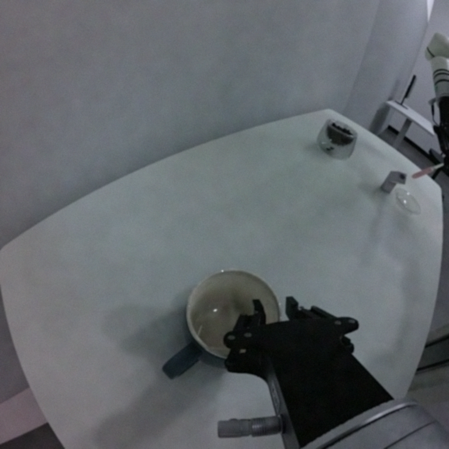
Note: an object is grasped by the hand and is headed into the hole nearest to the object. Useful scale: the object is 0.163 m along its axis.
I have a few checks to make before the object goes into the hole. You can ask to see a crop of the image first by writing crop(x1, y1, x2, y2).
crop(349, 160, 449, 260)
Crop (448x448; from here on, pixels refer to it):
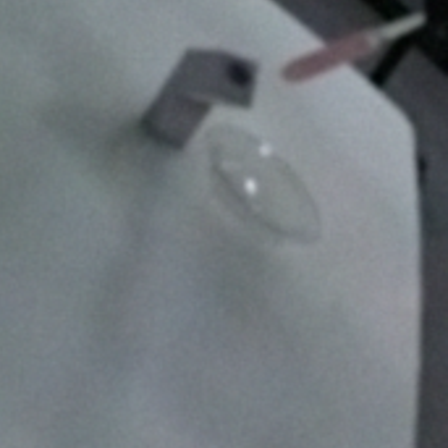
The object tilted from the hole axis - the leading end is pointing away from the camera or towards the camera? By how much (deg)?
12° towards
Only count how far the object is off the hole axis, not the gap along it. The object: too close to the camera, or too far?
Too far
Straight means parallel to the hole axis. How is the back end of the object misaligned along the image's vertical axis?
Tilted up
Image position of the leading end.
x=284, y=76
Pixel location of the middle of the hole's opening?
x=239, y=74
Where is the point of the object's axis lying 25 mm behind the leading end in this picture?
x=318, y=63
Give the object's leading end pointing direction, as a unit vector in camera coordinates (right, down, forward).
[0.02, 0.09, 1.00]
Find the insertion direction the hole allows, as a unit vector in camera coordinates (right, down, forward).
[0.21, -0.23, 0.95]
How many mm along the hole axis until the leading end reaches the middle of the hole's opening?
Can't tell exactly at this size: probably 18 to 77 mm. A closer look would settle it.
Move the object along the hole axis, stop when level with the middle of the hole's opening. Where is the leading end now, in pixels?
x=249, y=73
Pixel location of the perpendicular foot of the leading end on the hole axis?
x=274, y=77
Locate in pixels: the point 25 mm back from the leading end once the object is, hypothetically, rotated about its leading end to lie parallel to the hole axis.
x=312, y=79
